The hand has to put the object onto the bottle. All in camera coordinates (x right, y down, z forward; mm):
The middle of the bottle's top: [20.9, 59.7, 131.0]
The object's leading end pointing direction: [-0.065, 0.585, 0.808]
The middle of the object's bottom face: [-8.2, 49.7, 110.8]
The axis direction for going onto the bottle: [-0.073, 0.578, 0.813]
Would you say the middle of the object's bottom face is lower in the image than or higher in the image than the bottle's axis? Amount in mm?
Lower, 3.5 mm
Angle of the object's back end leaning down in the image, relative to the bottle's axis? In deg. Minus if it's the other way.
0
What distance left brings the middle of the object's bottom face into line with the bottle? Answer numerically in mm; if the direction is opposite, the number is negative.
-30.6
